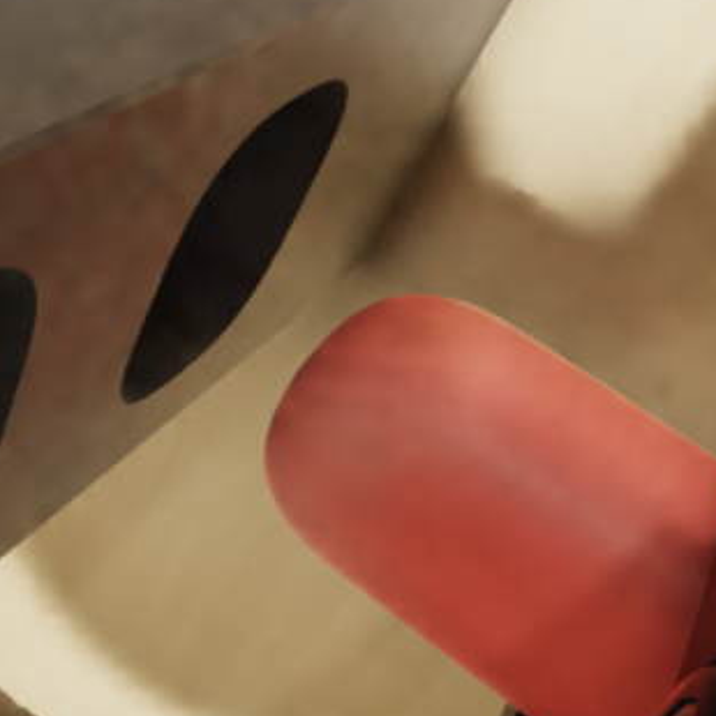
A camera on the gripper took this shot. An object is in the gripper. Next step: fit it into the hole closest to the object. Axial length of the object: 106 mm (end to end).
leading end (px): (301,368)
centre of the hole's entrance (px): (232,252)
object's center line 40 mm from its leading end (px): (608,587)
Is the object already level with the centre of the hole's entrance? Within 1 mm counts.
no
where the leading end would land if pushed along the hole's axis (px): (220,303)
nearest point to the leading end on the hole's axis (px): (319,322)
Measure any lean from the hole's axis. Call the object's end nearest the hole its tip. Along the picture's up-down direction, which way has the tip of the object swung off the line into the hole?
Downward
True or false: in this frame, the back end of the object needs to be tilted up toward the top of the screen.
False
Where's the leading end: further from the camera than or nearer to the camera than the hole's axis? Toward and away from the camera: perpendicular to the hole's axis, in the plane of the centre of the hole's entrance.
further
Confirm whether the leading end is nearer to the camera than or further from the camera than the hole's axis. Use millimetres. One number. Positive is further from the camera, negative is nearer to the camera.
8.7
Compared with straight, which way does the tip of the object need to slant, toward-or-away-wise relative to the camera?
Away from the camera
